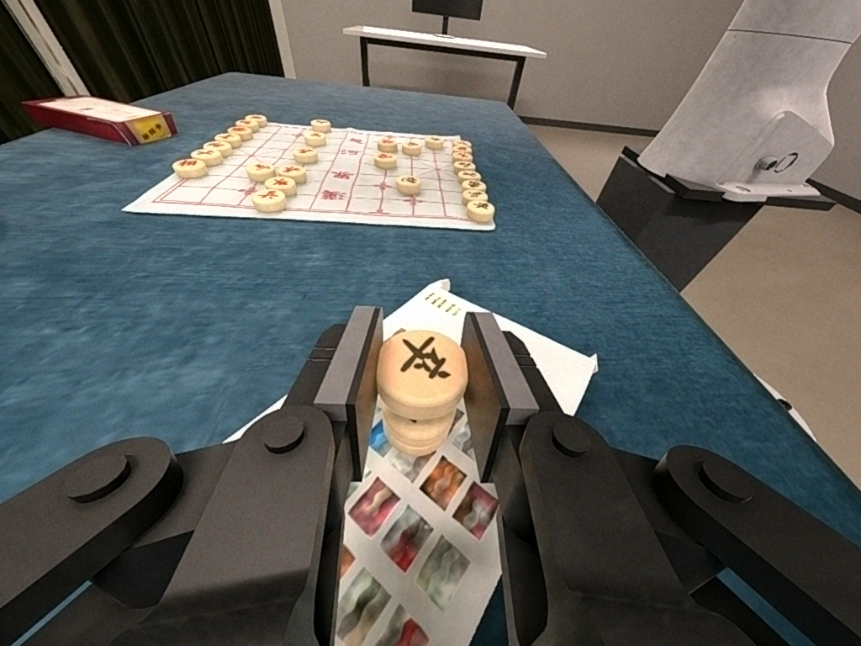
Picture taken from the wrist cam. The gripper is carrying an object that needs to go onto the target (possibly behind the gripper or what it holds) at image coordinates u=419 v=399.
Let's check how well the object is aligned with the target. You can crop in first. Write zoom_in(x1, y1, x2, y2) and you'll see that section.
zoom_in(320, 300, 510, 490)
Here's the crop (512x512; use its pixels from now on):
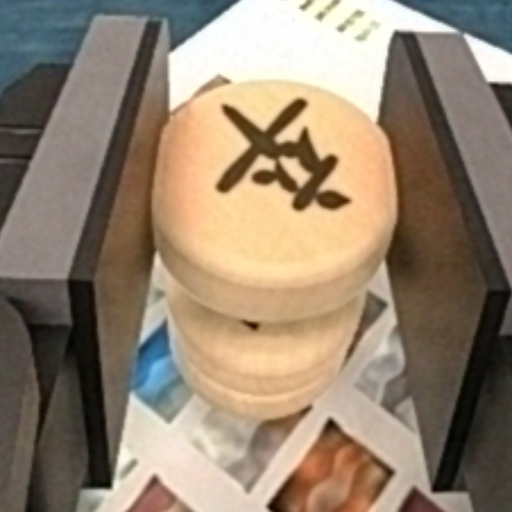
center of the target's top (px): [267, 266]
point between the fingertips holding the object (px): [276, 136]
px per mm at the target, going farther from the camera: 7.3
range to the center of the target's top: 10.0 cm
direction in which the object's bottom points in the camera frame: [-0.08, 0.72, 0.69]
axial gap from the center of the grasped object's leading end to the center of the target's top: 16 mm
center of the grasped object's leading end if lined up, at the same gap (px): [276, 197]
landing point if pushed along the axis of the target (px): [262, 287]
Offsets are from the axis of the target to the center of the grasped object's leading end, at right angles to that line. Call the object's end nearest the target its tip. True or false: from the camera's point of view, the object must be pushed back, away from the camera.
True
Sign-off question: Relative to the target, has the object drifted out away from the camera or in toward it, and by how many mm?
In toward the camera, 3 mm
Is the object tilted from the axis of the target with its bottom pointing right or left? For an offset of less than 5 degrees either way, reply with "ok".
ok
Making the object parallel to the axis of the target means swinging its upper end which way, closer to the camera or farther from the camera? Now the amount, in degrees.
closer, 3 degrees
